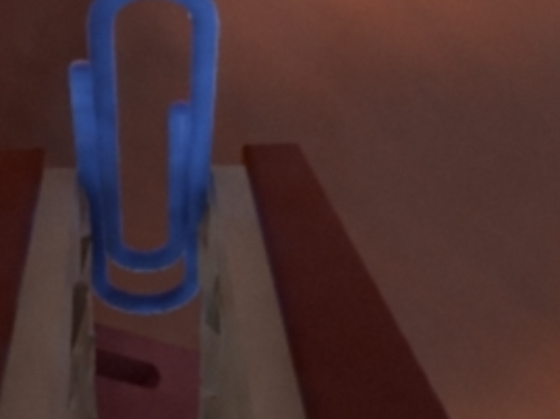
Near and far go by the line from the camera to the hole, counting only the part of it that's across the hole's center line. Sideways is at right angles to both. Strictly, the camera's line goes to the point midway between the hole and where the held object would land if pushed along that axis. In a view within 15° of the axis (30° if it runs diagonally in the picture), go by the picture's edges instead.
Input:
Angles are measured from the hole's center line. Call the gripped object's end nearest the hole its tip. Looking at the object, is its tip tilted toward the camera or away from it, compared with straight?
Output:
away

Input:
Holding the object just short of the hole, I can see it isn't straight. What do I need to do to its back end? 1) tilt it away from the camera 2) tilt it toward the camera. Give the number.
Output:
1

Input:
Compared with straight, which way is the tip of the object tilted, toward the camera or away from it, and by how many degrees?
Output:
Away from the camera, 15.9°

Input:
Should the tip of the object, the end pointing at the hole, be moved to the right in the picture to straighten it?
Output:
No

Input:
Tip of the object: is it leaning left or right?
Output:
Right.

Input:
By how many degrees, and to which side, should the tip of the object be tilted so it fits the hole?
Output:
21.4° to the left
